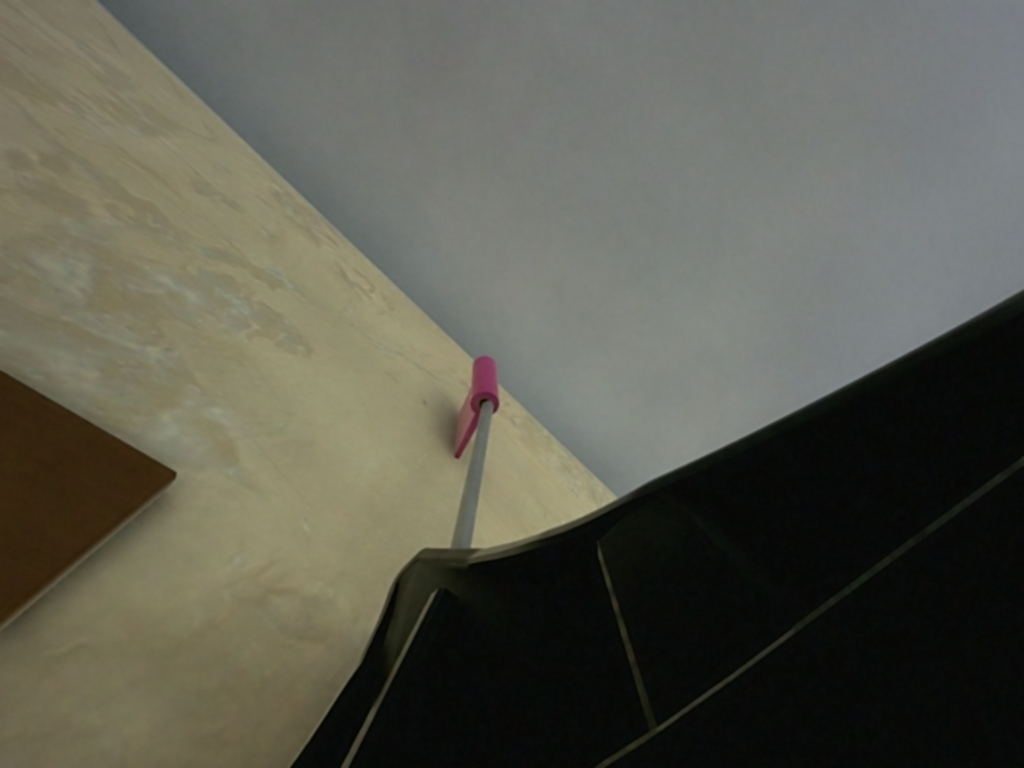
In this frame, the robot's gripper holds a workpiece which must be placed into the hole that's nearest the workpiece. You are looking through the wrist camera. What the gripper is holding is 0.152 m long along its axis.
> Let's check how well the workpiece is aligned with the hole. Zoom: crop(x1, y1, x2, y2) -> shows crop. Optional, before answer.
crop(440, 360, 540, 460)
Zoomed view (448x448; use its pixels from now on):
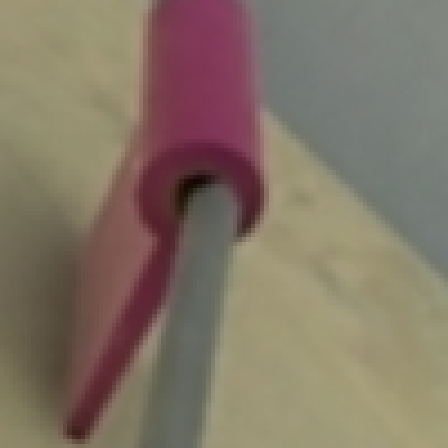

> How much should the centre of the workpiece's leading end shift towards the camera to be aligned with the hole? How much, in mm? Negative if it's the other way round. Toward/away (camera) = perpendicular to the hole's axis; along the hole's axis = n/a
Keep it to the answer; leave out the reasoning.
-3.0

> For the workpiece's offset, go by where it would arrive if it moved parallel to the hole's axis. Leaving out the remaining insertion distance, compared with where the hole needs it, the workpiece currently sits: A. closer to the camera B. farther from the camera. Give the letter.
A

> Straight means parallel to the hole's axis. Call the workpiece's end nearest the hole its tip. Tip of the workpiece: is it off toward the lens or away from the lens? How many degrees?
Away from the lens, 6°

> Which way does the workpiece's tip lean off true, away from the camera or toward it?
Away

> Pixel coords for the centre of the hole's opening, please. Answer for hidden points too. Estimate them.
(200, 198)

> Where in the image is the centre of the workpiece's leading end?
(217, 188)

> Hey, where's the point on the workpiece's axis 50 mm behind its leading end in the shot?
(178, 393)

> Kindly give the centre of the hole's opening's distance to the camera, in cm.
22.4 cm

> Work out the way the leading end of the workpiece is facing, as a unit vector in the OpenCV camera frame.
[0.02, -0.38, 0.93]

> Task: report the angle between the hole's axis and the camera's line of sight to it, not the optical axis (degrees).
31°

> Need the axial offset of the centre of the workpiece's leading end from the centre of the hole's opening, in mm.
2.4 mm

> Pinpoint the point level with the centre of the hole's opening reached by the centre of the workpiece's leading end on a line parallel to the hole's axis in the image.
(217, 179)
